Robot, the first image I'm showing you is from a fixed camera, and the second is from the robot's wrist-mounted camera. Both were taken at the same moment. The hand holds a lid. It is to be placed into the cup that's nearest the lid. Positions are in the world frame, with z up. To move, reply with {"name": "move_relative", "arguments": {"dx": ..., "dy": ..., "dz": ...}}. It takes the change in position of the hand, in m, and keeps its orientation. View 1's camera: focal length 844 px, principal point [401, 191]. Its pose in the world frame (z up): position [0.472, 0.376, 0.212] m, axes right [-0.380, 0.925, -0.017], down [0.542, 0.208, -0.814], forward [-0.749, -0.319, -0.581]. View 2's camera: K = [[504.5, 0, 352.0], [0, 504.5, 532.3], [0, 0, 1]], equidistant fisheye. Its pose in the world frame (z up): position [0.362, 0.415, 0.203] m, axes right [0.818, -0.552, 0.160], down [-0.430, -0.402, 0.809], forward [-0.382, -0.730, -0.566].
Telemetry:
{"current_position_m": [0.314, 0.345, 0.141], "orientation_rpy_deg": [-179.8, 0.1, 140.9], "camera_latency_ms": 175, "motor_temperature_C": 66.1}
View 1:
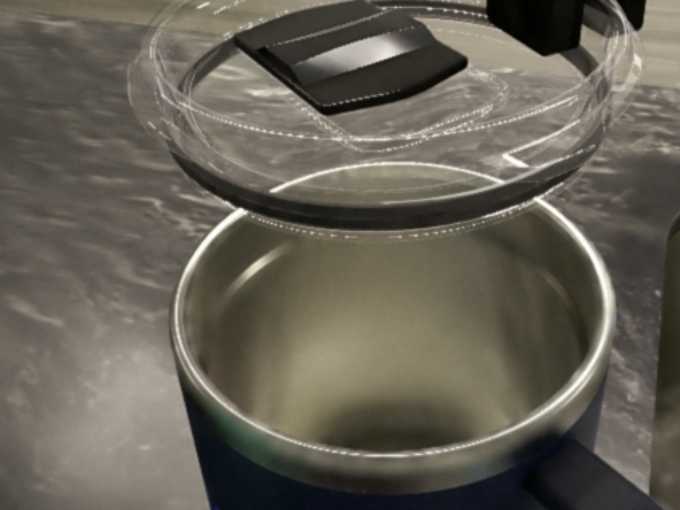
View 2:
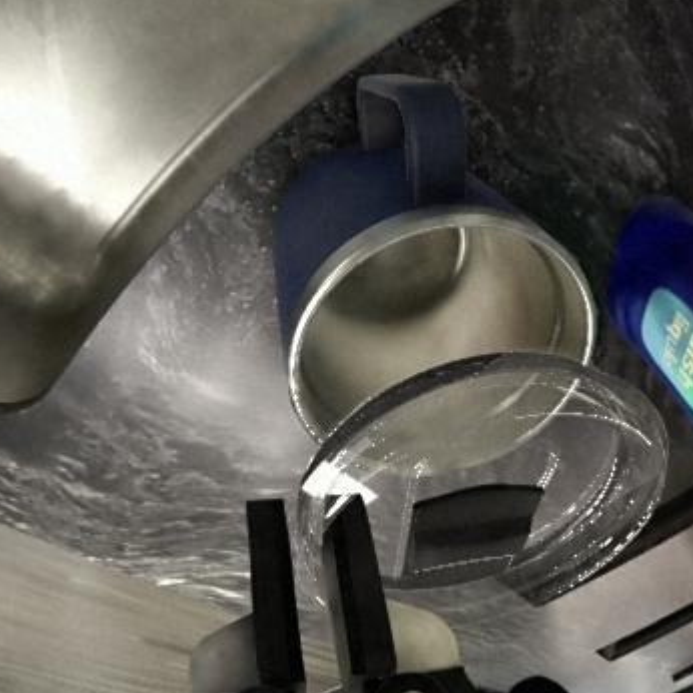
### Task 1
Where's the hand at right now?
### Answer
[0.314, 0.345, 0.141]
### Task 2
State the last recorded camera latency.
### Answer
175 ms
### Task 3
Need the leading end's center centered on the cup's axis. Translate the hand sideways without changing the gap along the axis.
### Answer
{"name": "move_relative", "arguments": {"dx": 0.009, "dy": 0.004, "dz": 0.000}}
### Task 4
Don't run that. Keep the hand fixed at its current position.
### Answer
{"name": "move_relative", "arguments": {"dx": 0.000, "dy": 0.000, "dz": 0.000}}
